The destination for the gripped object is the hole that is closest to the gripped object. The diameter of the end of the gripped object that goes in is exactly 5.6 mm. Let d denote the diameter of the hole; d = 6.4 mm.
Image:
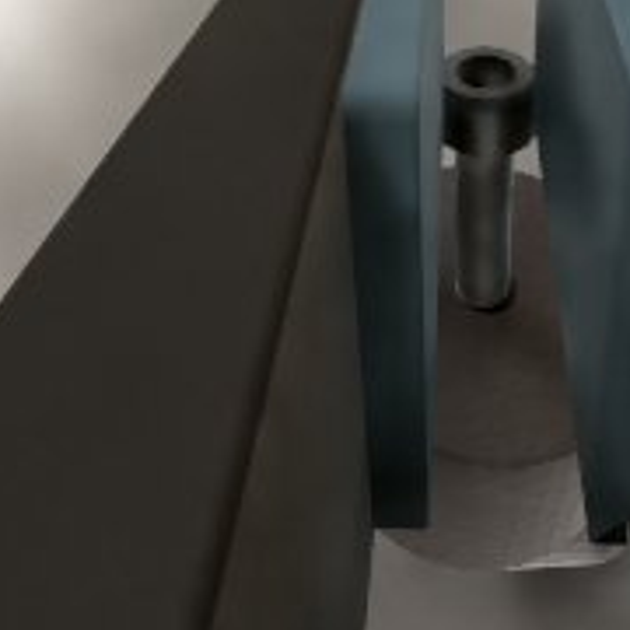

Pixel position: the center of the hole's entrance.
(487, 286)
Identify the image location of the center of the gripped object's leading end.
(481, 288)
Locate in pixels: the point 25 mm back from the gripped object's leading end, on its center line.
(485, 80)
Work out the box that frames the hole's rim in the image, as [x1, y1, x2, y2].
[457, 260, 516, 314]
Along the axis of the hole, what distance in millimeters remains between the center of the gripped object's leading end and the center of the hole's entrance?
3 mm
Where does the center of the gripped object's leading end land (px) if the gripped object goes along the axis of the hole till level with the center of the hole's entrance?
(479, 304)
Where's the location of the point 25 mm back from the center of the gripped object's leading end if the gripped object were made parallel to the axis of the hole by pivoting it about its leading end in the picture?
(509, 102)
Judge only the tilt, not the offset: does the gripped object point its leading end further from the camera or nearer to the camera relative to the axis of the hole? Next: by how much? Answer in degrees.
nearer, 6 degrees
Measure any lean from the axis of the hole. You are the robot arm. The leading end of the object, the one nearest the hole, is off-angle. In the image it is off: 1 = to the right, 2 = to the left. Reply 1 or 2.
1
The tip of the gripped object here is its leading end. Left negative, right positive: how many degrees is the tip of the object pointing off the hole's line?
5°
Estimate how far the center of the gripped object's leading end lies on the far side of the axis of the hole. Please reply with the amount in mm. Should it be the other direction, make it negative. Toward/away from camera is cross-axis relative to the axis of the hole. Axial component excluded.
-2
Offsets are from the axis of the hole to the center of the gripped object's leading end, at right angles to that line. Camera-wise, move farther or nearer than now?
Farther
